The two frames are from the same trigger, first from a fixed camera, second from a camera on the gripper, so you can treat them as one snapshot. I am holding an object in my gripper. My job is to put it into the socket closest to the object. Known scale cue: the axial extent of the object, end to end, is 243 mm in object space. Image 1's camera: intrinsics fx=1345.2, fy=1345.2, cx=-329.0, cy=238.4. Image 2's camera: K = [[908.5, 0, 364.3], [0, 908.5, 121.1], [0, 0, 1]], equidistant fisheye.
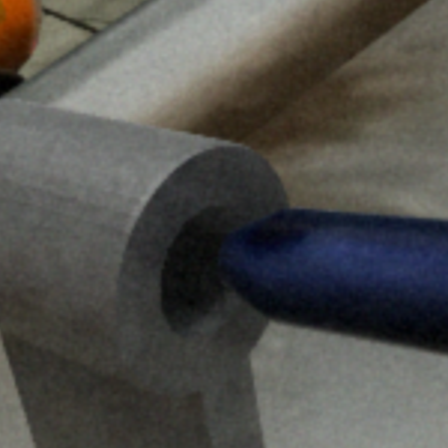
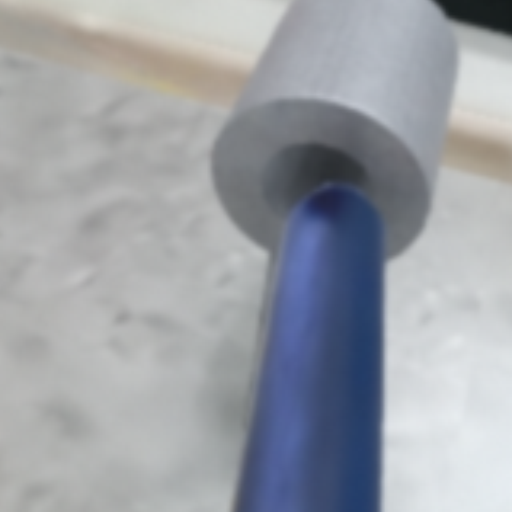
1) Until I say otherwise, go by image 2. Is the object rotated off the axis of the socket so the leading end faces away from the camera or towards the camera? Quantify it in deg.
Away, 4°
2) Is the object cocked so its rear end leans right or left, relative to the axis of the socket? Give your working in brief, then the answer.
Leading end at [338, 201]
30 mm back along its center line: [316, 444]
If it were straight, that would be at [259, 443]
The difference has a component of 53.3 px right
At about 12.81 px/mm, that's 53.3 / 12.81 = 4.2 mm
Its rear end leans asin(4.2 / 30) = 8° that way, so its leading end points left
Final answer: Right
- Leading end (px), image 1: [234, 258]
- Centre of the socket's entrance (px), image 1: [207, 272]
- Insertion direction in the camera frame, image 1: [-0.50, -0.23, 0.84]
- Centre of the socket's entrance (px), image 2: [317, 191]
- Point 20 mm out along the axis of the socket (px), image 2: [266, 335]
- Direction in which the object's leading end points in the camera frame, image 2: [0.04, -0.56, 0.83]
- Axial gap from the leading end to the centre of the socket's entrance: 1.1 mm
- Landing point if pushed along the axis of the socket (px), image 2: [340, 194]
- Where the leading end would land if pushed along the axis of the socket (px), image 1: [224, 255]
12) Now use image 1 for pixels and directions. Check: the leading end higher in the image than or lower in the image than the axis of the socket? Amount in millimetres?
Higher, 1.9 mm
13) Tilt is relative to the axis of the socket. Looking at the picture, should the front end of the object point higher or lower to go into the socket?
higher
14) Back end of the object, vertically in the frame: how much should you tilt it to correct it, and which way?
8°, down
